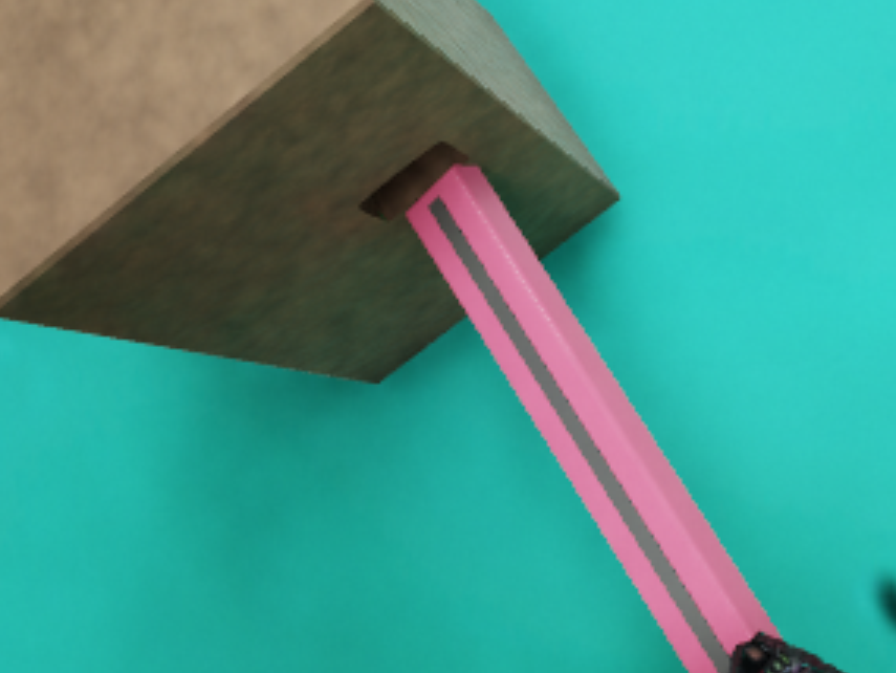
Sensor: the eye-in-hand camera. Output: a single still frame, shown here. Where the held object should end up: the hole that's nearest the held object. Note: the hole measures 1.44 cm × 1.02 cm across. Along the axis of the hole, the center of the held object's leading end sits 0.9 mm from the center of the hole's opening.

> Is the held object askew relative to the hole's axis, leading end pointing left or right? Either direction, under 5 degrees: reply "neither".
neither
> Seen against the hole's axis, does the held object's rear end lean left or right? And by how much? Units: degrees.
left, 1.1 degrees
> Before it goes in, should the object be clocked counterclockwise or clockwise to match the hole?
clockwise
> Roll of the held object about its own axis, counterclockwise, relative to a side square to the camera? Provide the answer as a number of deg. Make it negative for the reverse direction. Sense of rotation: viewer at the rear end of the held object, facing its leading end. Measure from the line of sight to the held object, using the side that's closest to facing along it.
29.9
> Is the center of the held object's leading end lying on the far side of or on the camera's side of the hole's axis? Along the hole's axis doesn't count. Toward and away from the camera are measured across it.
far side
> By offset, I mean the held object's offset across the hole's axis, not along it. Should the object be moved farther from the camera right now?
No
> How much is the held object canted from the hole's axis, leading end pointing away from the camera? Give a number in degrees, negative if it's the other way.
-0.9
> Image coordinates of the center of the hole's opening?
[413, 182]
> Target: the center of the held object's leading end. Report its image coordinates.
[440, 189]
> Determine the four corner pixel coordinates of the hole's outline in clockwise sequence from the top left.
[353, 207], [440, 138], [470, 157], [388, 222]
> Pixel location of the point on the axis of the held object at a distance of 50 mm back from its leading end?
[639, 505]
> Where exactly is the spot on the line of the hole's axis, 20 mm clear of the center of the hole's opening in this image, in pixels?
[492, 303]
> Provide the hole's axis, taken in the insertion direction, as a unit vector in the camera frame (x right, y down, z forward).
[-0.54, -0.79, 0.29]
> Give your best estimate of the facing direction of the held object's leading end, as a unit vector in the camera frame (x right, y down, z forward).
[-0.53, -0.80, 0.28]
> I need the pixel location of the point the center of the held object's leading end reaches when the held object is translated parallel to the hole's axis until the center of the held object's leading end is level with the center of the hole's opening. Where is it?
[436, 184]
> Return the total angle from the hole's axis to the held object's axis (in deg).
1.4 degrees
